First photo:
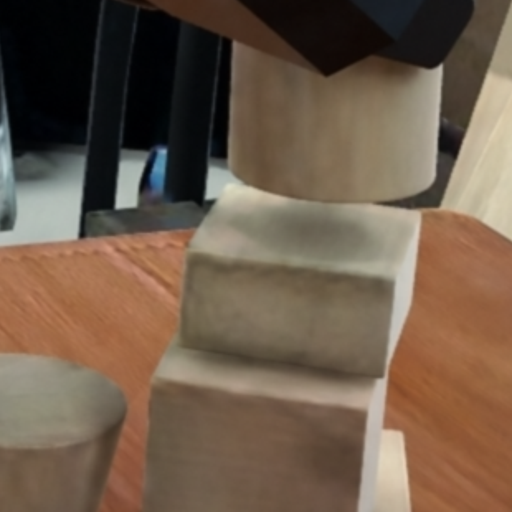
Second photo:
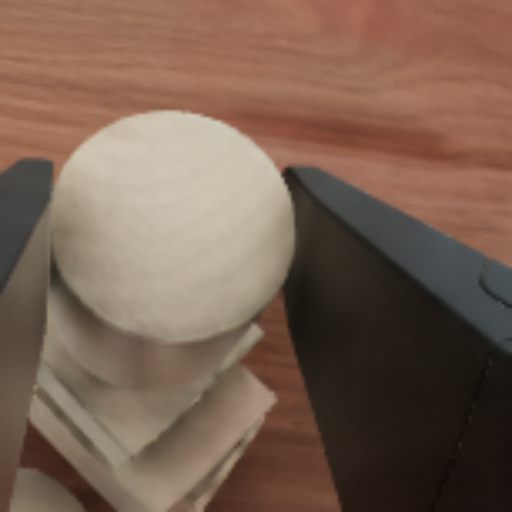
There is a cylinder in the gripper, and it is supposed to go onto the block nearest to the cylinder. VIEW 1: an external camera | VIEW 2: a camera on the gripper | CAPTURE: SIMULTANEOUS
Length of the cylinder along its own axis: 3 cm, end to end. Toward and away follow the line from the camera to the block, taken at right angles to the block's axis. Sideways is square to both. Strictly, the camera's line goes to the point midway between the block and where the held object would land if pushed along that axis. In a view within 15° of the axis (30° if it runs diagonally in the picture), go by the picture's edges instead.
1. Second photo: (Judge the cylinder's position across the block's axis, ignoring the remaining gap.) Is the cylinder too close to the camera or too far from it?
Too far
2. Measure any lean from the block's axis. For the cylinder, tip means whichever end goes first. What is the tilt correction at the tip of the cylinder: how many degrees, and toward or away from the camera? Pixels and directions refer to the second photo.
2° toward the camera
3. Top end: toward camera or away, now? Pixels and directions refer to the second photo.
toward
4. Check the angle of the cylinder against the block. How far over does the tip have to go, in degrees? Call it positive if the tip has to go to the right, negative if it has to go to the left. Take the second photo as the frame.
-2°
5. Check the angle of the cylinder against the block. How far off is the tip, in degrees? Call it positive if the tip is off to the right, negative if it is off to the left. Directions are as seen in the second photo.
+2°
